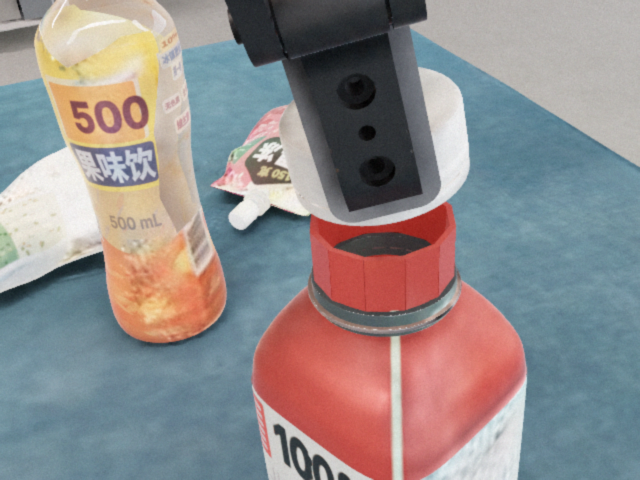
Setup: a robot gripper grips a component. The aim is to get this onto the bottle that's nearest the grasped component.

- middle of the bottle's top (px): (381, 218)
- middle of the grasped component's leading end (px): (380, 173)
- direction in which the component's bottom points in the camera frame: [0.20, 0.78, 0.60]
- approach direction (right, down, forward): [0.07, 0.83, 0.56]
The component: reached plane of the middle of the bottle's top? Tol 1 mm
no
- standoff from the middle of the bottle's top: 11 mm
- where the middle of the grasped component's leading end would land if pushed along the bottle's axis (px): (381, 214)
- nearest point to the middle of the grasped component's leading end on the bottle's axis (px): (380, 176)
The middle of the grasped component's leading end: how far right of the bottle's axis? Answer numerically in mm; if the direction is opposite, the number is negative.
0
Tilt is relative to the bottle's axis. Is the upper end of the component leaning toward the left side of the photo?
Yes
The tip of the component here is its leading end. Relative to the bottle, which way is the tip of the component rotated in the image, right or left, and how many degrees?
Right, 7 degrees
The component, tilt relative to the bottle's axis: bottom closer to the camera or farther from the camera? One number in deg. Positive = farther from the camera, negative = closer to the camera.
4
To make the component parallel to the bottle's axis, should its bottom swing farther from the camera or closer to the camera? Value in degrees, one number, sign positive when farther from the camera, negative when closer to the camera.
-4
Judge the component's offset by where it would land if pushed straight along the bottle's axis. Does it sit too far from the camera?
Yes.
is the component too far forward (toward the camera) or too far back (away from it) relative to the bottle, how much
too far back, 2 mm
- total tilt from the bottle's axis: 8 deg
